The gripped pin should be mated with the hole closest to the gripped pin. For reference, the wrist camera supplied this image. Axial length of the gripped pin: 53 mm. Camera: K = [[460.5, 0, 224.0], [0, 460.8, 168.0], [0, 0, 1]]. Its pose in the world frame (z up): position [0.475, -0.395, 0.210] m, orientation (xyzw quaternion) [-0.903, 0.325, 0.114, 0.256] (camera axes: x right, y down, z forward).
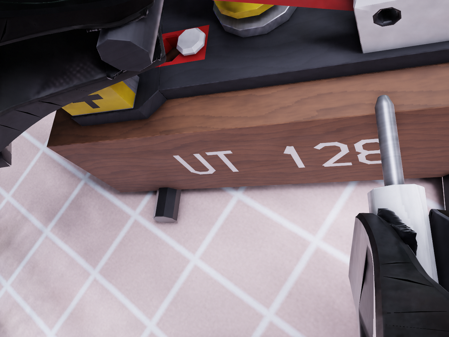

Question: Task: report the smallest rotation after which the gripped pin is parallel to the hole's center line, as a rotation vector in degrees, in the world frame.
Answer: [-8, 7, -4]
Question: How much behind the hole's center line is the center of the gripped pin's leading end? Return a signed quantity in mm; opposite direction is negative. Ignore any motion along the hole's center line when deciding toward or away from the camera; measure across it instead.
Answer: -2.7
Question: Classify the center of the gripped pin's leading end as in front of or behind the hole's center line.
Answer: in front
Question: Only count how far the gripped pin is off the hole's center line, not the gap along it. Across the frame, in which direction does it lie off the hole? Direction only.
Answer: left
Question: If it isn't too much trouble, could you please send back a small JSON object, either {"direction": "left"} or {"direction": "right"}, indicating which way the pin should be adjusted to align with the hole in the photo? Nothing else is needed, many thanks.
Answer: {"direction": "right"}
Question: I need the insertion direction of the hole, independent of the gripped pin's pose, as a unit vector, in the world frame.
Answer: [0.65, 0.76, 0.00]
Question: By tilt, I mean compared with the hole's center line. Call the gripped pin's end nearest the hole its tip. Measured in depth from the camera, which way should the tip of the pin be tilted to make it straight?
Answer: Away from the camera
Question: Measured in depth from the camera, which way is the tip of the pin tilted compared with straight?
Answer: Toward the camera
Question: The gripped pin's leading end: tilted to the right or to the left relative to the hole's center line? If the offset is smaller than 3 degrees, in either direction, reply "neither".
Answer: left
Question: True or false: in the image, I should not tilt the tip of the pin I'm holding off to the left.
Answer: True
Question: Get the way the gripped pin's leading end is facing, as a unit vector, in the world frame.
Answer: [0.59, 0.79, 0.17]
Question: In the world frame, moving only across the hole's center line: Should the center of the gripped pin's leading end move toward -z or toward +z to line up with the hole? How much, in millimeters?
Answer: 2.8 mm -z
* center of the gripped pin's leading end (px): (382,96)
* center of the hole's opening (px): (386,17)
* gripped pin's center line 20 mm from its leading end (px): (392,166)
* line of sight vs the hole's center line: 50 degrees
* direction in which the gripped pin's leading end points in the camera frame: [-0.03, -0.97, 0.25]
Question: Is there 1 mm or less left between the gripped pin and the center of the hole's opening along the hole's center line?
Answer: no
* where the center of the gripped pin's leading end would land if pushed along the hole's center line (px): (379,12)
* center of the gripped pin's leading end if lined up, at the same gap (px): (390,100)
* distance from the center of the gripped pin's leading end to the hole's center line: 3.3 mm
